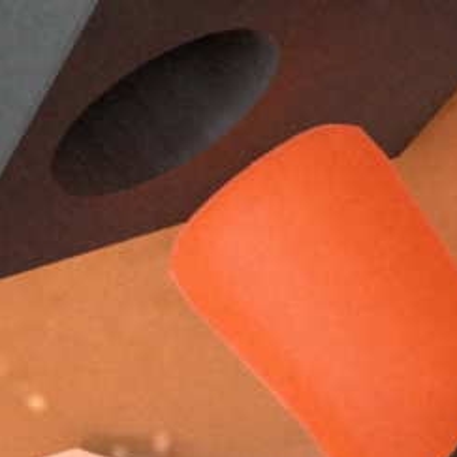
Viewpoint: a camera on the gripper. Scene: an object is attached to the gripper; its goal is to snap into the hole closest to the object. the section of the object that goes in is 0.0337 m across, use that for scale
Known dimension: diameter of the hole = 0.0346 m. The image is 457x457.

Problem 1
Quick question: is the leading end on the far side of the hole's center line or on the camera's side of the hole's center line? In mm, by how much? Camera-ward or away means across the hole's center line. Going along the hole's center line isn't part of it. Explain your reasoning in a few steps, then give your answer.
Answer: Leading end at x=256, y=189, hole at x=168, y=116
Gap along the axis ≈ 11.8 mm
Pushed straight in, it lands at x=209, y=121
Its miss has a component of 27.3 px away from the camera
Scale that way ≈ 2.86 px/mm
Offset = 27.3 / 2.86 = 9.5 mm
Final answer: Far side, 9.5 mm
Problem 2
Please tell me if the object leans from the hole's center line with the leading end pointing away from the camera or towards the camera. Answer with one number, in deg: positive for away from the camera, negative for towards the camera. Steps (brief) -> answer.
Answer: If it were straight, the object would be seen about 72° from end-on
It's seen about 78° from end-on
Its rear end leans 78 - 72 = 6° away from the camera, so its leading end points towards the camera
Final answer: -6
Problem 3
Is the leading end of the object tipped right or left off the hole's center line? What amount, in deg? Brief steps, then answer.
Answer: Leading end at x=256, y=189
30 mm back along its center line: x=390, y=359
If it were straight, that would be at x=377, y=365
The difference has a component of 14.1 px right
At about 7.35 px/mm, that's 14.1 / 7.35 = 1.9 mm
Its rear end leans asin(1.9 / 30) = 4° that way, so its leading end points left
Final answer: Left, 4°
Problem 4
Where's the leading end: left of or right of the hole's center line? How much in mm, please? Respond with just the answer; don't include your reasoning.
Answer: Right, 4.2 mm
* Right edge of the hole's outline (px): x=278, y=44
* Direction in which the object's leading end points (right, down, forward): [-0.62, -0.78, 0.03]
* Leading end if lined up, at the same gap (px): x=217, y=187
